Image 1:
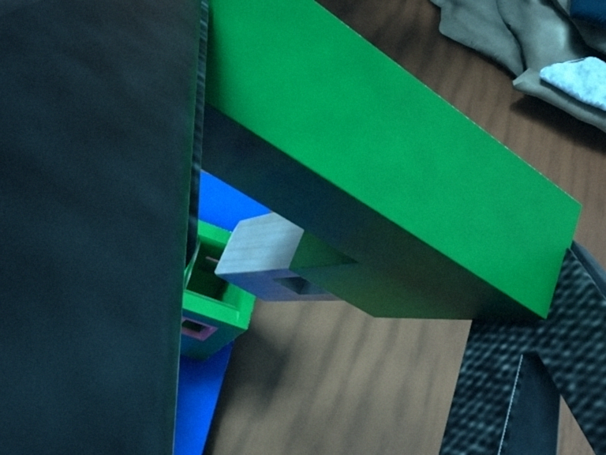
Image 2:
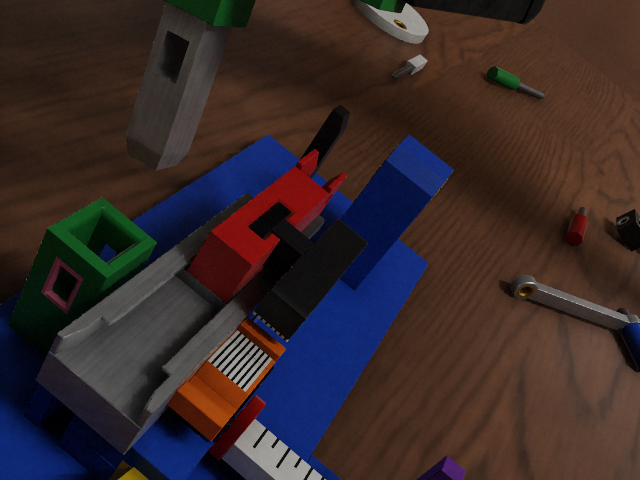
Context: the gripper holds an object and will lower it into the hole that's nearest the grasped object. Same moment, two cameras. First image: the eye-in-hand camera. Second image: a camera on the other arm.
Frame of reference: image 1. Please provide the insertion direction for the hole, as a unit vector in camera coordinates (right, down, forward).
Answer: [-0.36, 0.34, 0.87]
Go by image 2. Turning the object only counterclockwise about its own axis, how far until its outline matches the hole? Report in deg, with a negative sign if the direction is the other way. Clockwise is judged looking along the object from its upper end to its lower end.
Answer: 5
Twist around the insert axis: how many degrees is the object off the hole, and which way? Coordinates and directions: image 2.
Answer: 5°, clockwise
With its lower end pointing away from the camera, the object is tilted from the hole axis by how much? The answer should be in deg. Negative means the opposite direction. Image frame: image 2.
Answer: -14
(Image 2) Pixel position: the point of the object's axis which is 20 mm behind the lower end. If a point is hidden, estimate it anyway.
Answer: (172, 99)
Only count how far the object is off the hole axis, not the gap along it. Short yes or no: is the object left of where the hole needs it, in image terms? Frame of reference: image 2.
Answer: No
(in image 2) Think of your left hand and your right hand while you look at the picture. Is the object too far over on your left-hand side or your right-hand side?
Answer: It's too far over on the right-hand side.
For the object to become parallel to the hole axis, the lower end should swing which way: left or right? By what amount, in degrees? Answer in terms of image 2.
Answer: 7 degrees left
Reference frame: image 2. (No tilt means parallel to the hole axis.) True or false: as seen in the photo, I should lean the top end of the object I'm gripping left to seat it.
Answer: False
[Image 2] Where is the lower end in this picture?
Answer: (152, 160)
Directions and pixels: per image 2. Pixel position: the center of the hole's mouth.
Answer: (104, 235)
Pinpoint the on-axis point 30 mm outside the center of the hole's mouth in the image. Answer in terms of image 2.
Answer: (137, 167)
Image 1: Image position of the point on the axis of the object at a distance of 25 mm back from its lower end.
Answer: (293, 256)
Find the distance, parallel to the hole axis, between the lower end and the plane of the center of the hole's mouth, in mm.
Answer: 30.0 mm
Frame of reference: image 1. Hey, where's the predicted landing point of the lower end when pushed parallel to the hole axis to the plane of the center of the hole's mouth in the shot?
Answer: (211, 295)
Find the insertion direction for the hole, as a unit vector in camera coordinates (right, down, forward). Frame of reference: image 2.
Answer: [-0.49, 0.66, 0.57]
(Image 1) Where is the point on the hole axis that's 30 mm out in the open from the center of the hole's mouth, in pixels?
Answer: (251, 237)
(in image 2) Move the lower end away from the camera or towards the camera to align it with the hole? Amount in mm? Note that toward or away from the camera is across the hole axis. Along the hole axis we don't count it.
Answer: 6.2 mm towards
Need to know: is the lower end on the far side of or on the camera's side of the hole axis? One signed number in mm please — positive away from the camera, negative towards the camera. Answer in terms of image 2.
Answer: 6.2
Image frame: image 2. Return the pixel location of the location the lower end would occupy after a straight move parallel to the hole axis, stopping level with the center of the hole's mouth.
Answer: (119, 227)
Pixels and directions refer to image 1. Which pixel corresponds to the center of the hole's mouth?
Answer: (219, 272)
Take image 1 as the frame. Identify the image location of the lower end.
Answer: (242, 262)
